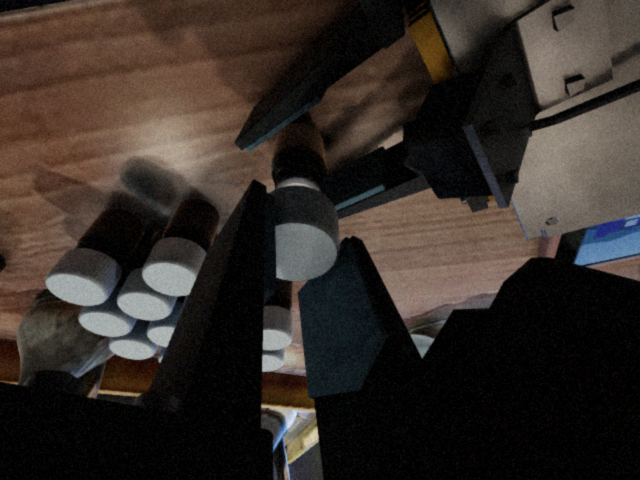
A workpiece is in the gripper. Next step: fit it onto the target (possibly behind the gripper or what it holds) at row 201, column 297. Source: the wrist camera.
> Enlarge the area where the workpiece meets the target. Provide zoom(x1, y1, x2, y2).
zoom(220, 110, 400, 290)
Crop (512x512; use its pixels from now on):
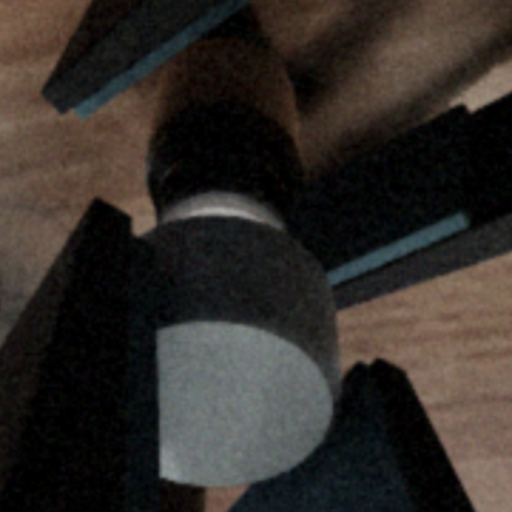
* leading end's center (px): [218, 312]
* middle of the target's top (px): [220, 259]
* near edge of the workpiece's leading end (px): [221, 213]
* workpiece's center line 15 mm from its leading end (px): [214, 404]
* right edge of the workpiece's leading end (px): [334, 317]
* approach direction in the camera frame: [-0.03, -0.68, 0.74]
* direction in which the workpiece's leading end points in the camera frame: [-0.03, -0.69, 0.72]
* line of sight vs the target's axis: 35.3 degrees
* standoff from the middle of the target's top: 19.7 mm
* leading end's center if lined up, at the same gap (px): [217, 353]
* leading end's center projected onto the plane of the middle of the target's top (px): [221, 220]

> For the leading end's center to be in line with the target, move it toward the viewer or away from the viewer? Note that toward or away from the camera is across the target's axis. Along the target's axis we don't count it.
away

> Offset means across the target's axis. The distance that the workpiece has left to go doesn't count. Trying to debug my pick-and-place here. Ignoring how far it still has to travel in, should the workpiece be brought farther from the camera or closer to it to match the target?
Farther

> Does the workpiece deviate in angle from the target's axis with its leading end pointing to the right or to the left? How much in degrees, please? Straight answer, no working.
right, 0.4 degrees
